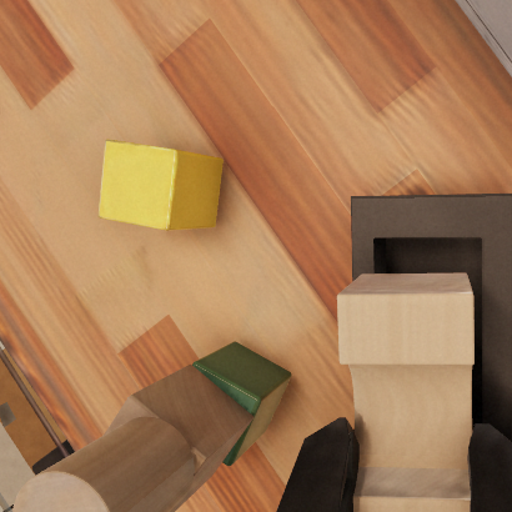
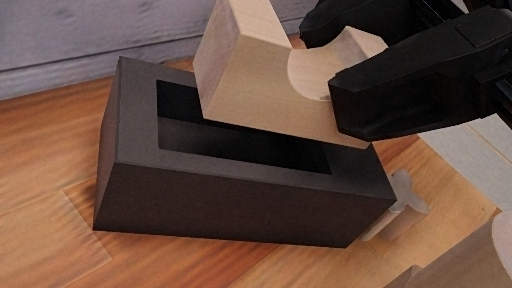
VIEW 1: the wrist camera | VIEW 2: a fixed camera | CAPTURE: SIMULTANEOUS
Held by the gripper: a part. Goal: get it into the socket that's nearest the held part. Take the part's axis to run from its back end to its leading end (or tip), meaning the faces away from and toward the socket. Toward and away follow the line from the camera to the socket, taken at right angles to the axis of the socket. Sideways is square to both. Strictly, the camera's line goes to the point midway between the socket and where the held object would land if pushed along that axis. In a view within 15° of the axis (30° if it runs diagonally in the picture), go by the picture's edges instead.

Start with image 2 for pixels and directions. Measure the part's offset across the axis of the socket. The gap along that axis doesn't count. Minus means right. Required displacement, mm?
6.7 mm
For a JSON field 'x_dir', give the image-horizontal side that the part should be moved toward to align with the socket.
left
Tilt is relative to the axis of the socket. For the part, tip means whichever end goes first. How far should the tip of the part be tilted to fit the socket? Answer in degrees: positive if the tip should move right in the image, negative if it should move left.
-2°
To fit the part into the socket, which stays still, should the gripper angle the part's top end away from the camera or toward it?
Angle the top end 5 degrees toward the camera.
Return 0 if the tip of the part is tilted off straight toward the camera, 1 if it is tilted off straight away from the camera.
0
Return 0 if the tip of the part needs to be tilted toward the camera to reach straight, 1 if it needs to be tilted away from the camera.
1
